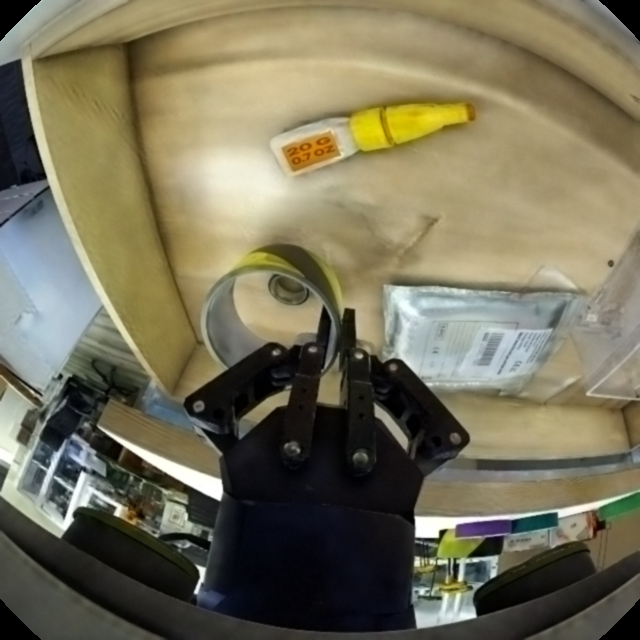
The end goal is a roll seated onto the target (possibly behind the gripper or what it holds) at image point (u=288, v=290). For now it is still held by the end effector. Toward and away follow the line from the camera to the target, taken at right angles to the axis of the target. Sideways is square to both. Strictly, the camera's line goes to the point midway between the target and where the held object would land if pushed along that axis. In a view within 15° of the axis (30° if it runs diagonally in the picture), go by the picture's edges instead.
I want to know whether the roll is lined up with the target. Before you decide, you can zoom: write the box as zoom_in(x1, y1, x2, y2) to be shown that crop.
zoom_in(210, 250, 400, 440)
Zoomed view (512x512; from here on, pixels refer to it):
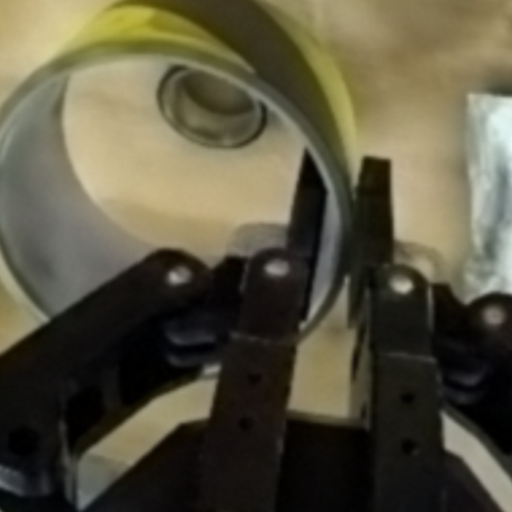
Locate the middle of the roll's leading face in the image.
(197, 136)
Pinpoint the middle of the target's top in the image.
(211, 107)
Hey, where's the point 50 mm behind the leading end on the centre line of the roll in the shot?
(157, 226)
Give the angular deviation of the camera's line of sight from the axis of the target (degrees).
44.9°
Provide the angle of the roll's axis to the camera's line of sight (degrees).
25.8°
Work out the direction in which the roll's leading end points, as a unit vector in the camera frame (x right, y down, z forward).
[0.07, -0.46, 0.89]
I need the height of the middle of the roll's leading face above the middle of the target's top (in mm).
19.6 mm
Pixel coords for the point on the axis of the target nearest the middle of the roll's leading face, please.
(193, 153)
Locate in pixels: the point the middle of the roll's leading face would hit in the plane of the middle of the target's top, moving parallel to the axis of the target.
(215, 90)
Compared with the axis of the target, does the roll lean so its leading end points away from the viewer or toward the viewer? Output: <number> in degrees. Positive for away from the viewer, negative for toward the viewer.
+21.3
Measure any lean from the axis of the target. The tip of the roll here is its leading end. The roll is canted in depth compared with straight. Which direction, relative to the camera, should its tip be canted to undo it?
Toward the camera
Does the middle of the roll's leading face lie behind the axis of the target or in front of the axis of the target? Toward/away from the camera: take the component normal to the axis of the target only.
In front
